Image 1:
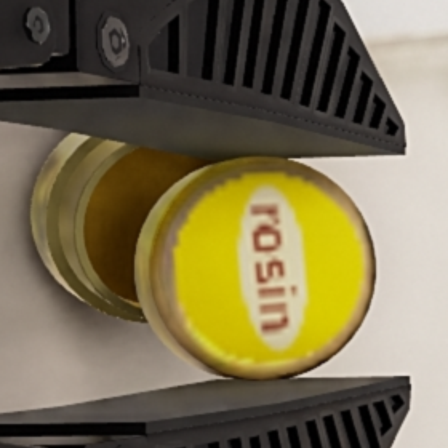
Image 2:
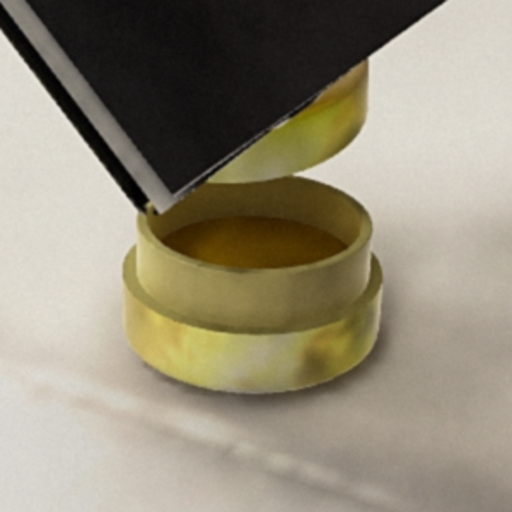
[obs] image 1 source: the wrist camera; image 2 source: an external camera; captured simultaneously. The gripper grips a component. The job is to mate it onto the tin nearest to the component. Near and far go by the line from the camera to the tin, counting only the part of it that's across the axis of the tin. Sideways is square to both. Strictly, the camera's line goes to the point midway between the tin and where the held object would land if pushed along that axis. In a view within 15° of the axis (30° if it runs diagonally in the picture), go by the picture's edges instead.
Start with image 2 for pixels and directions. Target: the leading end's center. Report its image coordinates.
(238, 106)
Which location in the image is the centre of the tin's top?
(255, 217)
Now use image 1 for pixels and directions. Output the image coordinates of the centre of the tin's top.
(177, 226)
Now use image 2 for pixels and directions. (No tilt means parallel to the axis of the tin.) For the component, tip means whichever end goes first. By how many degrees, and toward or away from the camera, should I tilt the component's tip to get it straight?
11.9 degrees, toward the camera.
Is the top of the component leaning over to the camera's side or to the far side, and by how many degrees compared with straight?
To the camera's side, 11.9 degrees.
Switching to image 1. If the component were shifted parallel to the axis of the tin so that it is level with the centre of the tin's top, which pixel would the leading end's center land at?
(219, 254)
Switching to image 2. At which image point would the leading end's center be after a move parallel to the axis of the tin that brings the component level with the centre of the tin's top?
(235, 191)
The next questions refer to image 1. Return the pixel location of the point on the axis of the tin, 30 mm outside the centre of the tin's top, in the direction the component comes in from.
(266, 267)
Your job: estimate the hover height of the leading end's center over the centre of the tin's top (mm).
11 mm
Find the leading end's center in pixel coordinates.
(250, 269)
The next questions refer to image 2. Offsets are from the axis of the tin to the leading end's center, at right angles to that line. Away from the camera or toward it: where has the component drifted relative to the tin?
Away from it
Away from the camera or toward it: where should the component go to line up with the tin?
Toward it
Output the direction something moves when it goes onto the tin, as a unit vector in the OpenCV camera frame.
[-0.07, 0.91, 0.41]
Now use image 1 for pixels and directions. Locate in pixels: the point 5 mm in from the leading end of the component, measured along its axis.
(263, 268)
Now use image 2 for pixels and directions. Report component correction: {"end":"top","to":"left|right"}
{"end":"top","to":"right"}
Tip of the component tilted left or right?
Right
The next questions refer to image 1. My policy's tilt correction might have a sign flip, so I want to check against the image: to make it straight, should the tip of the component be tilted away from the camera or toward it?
The tip should be tilted toward the camera.
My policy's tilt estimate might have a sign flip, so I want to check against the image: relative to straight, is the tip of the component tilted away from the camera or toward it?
The tip is tilted away from the camera.
